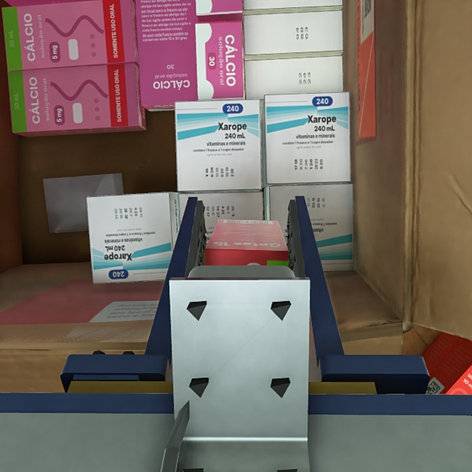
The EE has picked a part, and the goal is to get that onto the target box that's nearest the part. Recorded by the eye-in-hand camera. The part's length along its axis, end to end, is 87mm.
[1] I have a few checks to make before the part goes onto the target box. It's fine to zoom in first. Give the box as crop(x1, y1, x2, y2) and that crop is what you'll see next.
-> crop(160, 140, 380, 360)
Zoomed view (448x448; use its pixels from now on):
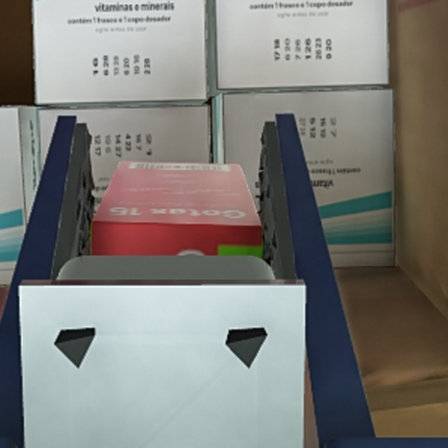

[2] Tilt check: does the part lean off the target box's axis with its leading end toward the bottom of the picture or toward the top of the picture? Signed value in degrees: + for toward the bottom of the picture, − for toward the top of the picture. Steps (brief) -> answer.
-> Leading end at (178, 233)
20 mm back along its center line: (177, 248)
If it were straight, that would be at (177, 241)
The difference has a component of 7.1 px toward the bottom of the picture
At about 3.88 px/mm, that's 7.1 / 3.88 = 1.8 mm
Its back end leans asin(1.8 / 20) = 5° that way, so its leading end points toward the top of the picture
So: -5

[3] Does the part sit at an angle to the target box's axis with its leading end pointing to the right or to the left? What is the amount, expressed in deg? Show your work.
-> Leading end at (178, 233)
20 mm back along its center line: (177, 248)
If it were straight, that would be at (177, 241)
The difference has a component of 0.1 px to the left
At about 3.9 px/mm, that's 0.1 / 3.9 = 0.0 mm
Its back end leans asin(0.0 / 20) = 0° that way
So: 0°

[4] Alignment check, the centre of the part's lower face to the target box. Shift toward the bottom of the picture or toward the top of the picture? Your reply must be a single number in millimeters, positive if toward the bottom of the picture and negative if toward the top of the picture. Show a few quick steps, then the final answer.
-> Leading end at (178, 233), target box at (125, 196)
Gap along the axis ≈ 88.4 mm
Pushed straight on, it lands at (179, 206)
Its miss has a component of 9.4 px toward the bottom of the picture
Scale that way ≈ 2.78 px/mm
Offset = 9.4 / 2.78 = 3.4 mm
So: -3.4

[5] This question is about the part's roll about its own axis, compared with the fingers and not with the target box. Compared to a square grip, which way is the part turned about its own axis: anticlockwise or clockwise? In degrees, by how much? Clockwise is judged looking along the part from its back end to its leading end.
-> Clockwise, 2°

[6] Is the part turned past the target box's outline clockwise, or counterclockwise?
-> clockwise

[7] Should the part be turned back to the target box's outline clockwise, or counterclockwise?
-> counterclockwise

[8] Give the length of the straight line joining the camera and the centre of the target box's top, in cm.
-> 38.1 cm
